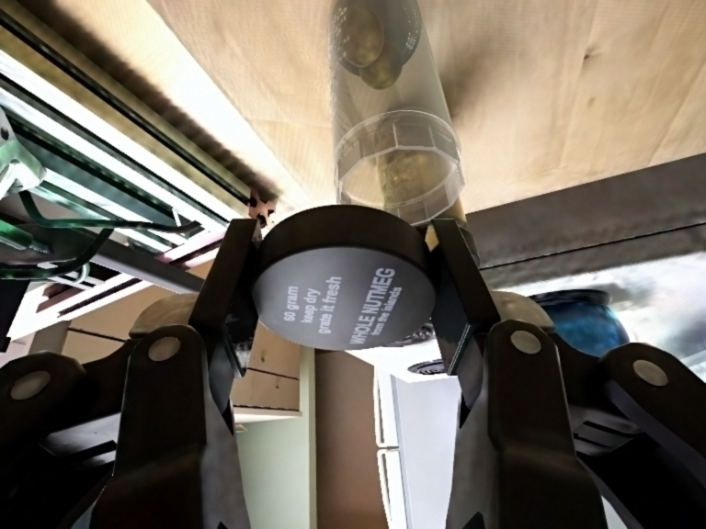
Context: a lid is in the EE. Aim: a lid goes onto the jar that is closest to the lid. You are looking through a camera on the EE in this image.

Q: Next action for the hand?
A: Swing the lid's rear end 13° further from the camera, pivoting on its leading end. Move the lid 20.1 mm to the right and 6.6 mm further from the camera. Then push it straight on.
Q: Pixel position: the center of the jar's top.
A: (399, 194)
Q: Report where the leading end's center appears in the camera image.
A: (344, 270)
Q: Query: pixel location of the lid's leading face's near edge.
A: (329, 203)
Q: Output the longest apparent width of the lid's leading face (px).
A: 174
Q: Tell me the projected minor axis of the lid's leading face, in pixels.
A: 112
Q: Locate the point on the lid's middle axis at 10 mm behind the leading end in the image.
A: (344, 299)
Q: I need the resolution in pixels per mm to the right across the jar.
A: 2.9
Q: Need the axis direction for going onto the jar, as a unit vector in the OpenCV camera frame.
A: [-0.06, -0.89, 0.46]
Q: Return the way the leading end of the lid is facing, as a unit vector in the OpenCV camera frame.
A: [-0.01, -0.76, 0.65]
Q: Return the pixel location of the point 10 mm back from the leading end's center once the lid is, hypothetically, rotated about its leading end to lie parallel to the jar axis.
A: (346, 302)
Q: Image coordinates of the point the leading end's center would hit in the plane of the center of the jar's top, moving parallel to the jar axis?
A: (339, 189)
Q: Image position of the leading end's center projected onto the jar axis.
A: (412, 273)
